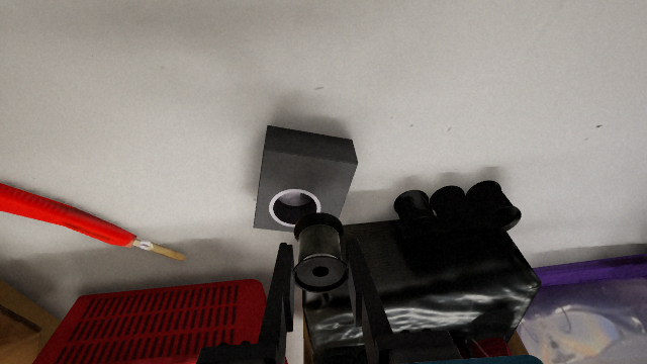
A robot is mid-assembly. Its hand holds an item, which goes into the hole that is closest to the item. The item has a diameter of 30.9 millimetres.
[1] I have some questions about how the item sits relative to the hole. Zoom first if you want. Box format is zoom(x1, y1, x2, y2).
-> zoom(190, 90, 390, 290)
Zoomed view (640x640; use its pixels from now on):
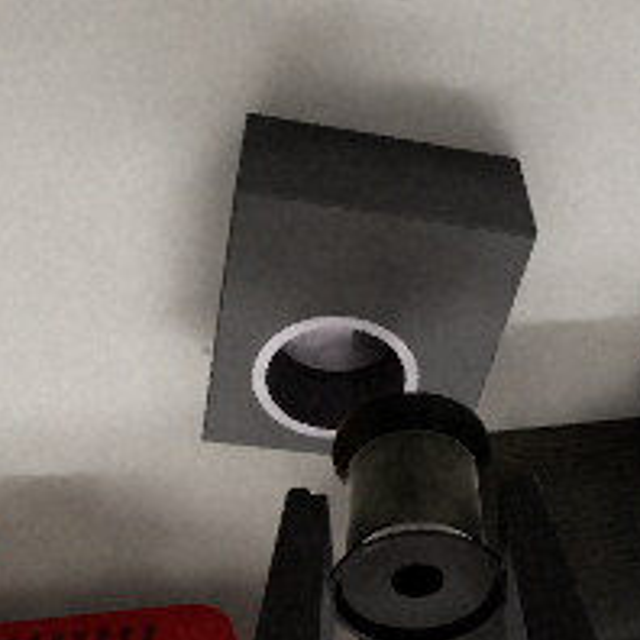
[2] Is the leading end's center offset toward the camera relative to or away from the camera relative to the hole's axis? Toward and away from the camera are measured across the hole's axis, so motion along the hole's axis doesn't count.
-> toward
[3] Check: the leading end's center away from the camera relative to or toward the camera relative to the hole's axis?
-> toward
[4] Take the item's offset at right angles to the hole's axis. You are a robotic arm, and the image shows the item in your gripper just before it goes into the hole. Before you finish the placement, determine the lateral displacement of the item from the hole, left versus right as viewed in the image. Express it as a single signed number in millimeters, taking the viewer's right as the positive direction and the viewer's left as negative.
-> +15.4 mm
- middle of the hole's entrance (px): (336, 380)
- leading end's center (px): (411, 450)
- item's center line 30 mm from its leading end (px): (417, 576)
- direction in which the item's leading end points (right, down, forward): [-0.05, -0.60, 0.80]
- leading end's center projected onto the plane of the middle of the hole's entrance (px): (404, 344)
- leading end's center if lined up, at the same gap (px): (334, 487)
